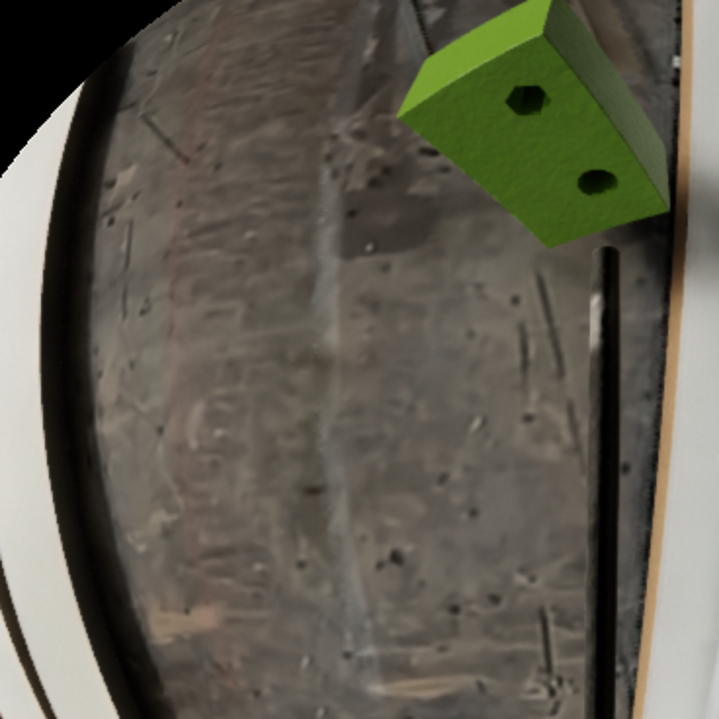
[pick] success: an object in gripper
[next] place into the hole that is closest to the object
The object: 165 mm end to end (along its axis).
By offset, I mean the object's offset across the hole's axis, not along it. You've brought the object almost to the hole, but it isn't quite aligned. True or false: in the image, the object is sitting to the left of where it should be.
False

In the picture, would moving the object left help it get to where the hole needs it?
Yes

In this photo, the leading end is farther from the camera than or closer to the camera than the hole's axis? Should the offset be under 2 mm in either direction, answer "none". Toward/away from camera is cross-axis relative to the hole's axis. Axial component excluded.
farther

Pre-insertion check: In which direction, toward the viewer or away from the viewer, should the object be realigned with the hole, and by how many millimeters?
Toward the viewer, 6 mm

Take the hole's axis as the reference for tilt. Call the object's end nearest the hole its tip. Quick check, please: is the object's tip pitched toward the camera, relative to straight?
Yes
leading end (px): (605, 254)
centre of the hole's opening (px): (597, 183)
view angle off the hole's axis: 41 degrees
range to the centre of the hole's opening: 14.3 cm
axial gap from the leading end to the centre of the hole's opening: 21 mm
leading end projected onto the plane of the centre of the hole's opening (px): (607, 199)
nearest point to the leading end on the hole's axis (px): (595, 237)
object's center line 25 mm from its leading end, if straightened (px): (603, 335)
